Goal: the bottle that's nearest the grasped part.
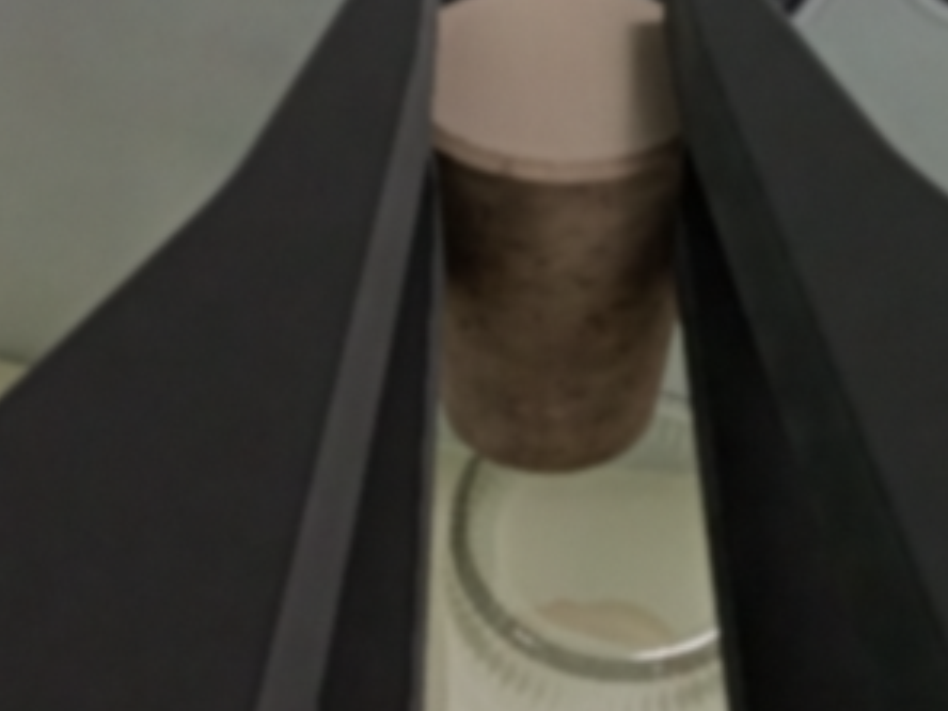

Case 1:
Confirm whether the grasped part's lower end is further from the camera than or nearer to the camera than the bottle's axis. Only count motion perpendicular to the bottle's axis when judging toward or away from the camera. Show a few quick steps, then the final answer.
Bottom at (548, 403), bottle at (625, 520)
Gap along the axis ≈ 6.6 mm
Pushed straight in, it lands at (545, 441)
Its miss has a component of 70.2 px further from the camera
Scale that way ≈ 10.68 px/mm
Offset = 70.2 / 10.68 = 6.6 mm
So: further
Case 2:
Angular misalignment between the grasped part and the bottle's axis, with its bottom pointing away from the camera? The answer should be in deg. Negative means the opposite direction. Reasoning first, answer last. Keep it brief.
Bottom at (548, 403)
30 mm back along its center line: (559, 105)
If it were straight, that would be at (564, 182)
The difference has a component of 84.0 px further from the camera
At about 11.66 px/mm, that's 84.0 / 11.66 = 7.2 mm
Its tail end leans asin(7.2 / 30) = 14° that way, so its bottom points nearer to the camera
So: -14
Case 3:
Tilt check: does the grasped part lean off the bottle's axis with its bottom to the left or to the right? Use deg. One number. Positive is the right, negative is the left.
2
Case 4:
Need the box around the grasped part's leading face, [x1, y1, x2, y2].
[439, 331, 656, 482]
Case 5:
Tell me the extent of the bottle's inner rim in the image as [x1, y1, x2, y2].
[484, 404, 764, 643]
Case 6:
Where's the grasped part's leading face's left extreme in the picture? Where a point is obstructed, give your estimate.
(440, 392)
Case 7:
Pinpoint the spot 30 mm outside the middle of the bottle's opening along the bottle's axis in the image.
(658, 330)
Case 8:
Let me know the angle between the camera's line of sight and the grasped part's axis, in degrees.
43
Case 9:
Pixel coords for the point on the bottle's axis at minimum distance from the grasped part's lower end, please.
(631, 485)
